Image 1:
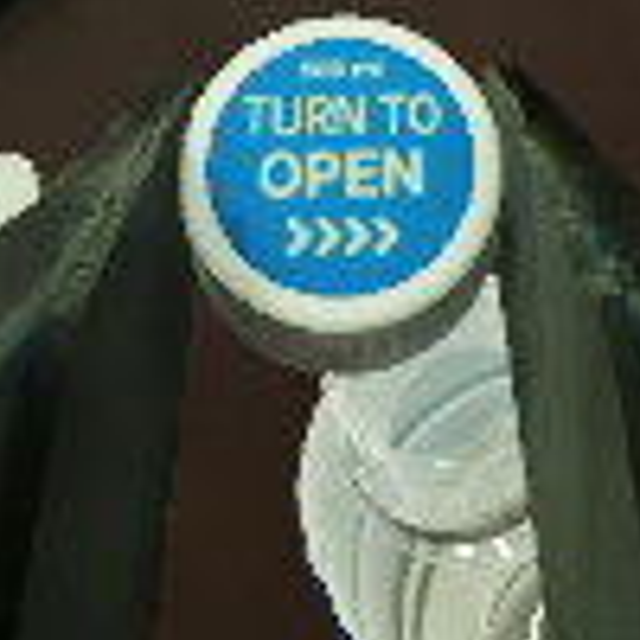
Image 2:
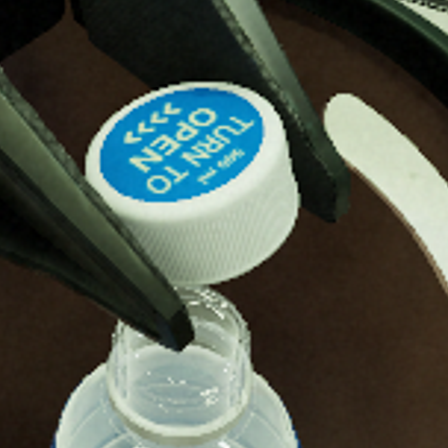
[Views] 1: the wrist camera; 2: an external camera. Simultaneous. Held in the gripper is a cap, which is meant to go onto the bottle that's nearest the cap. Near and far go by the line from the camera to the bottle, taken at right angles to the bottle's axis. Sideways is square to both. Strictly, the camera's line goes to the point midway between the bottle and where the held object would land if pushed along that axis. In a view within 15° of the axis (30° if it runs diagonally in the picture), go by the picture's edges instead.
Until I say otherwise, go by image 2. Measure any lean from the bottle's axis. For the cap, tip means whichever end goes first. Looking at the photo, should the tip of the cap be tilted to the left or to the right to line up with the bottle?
To the left.
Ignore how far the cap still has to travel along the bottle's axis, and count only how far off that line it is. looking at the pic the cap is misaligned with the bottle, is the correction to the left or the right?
to the left
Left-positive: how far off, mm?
-1.5 mm
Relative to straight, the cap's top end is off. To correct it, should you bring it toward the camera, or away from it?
away
